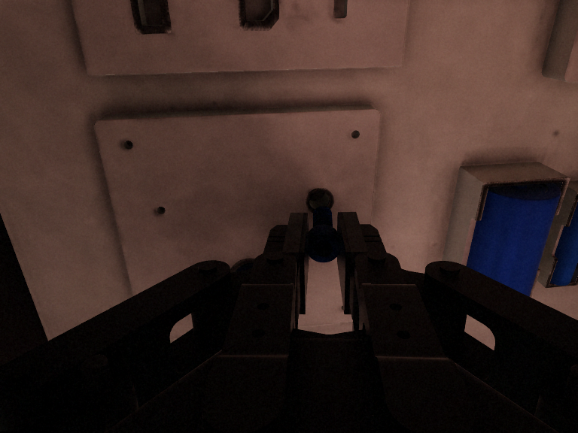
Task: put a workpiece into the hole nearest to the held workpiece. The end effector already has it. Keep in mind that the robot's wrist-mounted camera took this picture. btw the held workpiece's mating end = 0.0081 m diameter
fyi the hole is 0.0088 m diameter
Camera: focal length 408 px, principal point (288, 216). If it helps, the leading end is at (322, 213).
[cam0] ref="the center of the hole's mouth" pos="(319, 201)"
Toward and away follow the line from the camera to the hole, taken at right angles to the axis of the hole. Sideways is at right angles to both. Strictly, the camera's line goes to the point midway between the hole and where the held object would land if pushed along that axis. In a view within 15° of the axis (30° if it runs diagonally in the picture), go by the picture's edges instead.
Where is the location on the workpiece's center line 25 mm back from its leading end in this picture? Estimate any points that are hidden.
(323, 244)
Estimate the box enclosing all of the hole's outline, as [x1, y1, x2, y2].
[309, 191, 329, 210]
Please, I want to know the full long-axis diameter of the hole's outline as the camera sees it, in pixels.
20 px
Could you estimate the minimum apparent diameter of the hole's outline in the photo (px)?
18 px
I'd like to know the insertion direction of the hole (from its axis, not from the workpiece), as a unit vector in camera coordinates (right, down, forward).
[-0.12, -0.45, 0.88]
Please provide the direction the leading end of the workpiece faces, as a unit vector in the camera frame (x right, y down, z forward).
[0.06, -0.48, 0.88]
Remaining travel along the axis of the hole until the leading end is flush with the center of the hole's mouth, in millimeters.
4 mm
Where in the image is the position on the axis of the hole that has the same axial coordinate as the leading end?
(321, 205)
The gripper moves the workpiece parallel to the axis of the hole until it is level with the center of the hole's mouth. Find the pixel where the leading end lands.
(320, 209)
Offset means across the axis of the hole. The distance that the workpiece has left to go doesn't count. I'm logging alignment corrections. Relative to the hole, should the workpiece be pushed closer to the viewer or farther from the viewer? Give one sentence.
It should be pushed closer to the viewer.
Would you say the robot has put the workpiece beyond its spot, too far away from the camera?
Yes
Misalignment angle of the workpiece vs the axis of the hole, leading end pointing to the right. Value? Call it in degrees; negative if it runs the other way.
10
